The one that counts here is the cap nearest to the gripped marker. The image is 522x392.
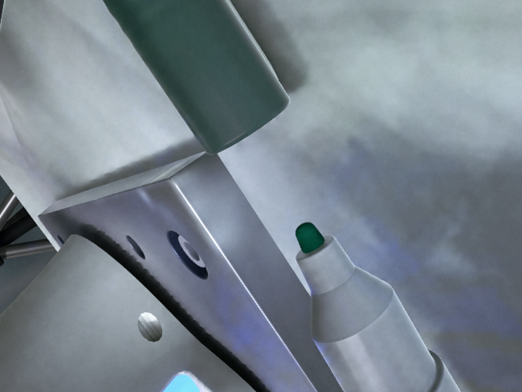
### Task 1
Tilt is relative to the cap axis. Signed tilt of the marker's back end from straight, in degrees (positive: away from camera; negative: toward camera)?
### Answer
-4.9°
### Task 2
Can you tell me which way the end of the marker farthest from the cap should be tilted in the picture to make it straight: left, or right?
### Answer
Right
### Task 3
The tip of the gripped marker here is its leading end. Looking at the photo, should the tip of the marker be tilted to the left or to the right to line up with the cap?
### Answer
To the left.
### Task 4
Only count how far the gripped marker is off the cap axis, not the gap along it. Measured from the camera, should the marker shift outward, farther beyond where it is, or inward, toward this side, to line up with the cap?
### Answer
Outward
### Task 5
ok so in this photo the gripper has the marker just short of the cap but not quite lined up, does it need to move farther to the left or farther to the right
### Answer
farther to the right
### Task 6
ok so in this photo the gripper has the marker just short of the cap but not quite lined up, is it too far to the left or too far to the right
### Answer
too far to the left
